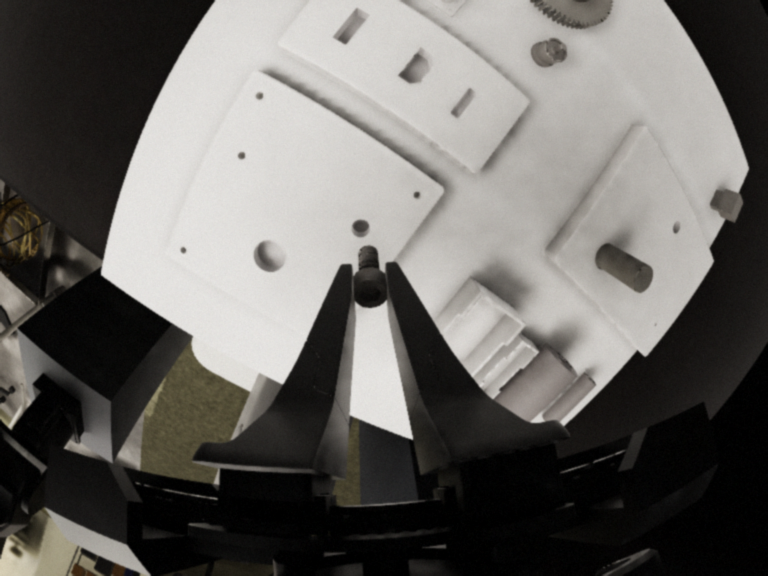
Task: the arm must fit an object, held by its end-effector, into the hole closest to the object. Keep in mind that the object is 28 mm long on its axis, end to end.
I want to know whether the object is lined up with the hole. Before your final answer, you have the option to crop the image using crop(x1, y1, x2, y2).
crop(290, 190, 420, 320)
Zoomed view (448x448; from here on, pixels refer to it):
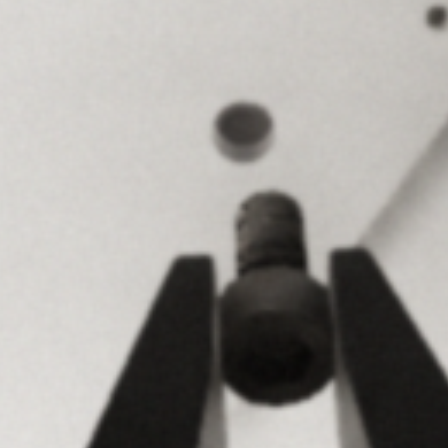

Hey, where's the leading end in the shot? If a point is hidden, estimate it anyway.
[269, 217]

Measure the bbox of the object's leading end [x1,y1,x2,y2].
[235, 188, 302, 245]

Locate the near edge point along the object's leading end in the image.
[268, 187]

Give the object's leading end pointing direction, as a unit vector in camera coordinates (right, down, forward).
[-0.07, -0.60, 0.80]

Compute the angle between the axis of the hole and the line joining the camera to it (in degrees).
14.5

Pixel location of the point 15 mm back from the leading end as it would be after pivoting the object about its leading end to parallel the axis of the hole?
[272, 261]

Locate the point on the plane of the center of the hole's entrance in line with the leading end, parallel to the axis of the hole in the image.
[264, 157]

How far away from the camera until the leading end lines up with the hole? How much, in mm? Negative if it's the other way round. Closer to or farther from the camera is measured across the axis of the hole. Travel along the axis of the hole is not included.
-4

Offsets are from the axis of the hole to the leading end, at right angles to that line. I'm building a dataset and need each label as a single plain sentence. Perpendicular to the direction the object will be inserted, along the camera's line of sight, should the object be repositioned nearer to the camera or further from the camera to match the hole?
It should be repositioned nearer to the camera.

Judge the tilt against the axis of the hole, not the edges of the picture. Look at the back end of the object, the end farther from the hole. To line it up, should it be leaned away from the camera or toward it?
Toward it

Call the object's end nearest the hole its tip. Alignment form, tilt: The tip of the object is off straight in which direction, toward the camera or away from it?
The tip is off straight by 11.9° toward the camera.

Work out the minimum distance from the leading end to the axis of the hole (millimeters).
5
